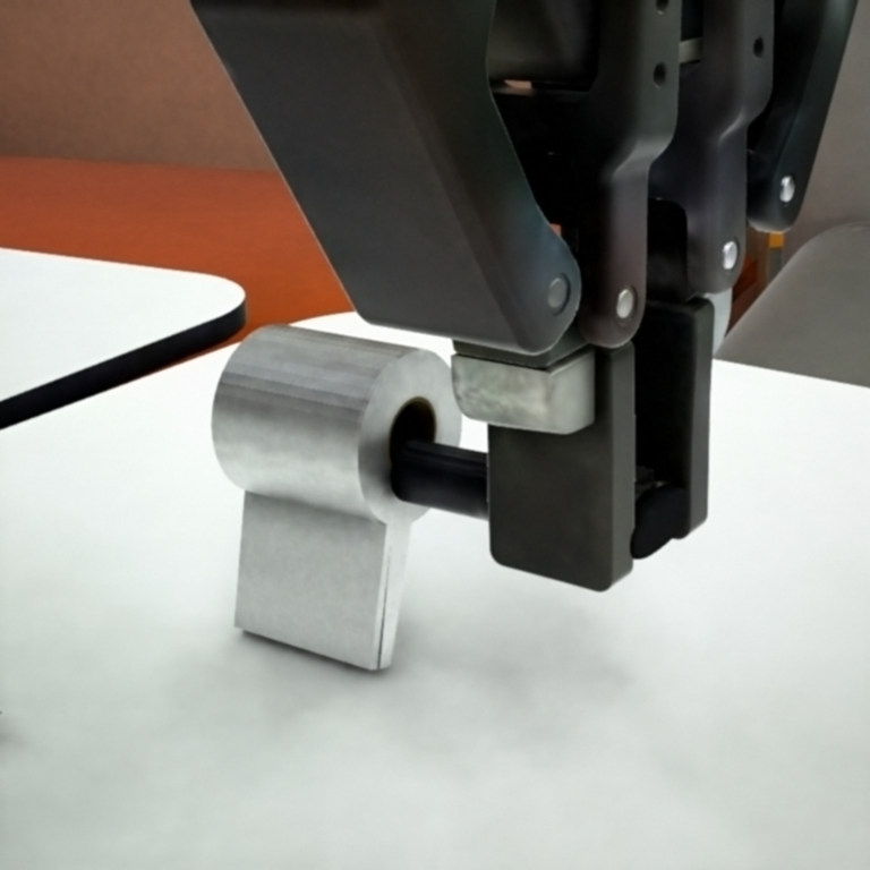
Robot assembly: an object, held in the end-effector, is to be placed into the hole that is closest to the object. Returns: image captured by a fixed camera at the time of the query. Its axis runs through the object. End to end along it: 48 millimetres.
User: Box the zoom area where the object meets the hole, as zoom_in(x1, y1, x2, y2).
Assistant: zoom_in(270, 420, 520, 670)
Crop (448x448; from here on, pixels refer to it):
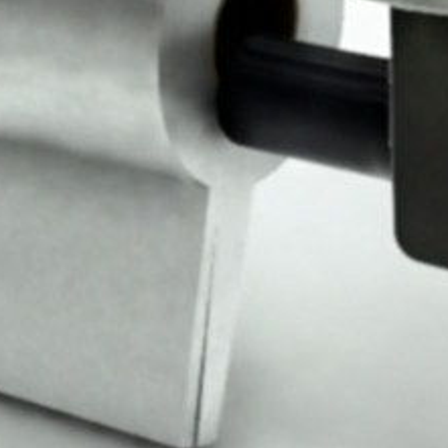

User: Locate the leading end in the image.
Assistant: (248, 88)

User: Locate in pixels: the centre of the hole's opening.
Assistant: (255, 33)

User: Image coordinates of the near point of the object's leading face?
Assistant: (215, 82)

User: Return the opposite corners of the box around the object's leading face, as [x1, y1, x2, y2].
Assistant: [213, 32, 281, 145]

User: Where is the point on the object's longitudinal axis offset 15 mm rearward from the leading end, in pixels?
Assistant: (382, 118)

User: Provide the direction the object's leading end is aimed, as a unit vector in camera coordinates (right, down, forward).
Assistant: [-0.81, -0.16, 0.56]

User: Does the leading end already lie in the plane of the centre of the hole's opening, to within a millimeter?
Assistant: yes

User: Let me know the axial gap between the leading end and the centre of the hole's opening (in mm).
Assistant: 0 mm

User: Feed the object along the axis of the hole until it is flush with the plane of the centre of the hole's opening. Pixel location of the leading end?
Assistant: (246, 88)
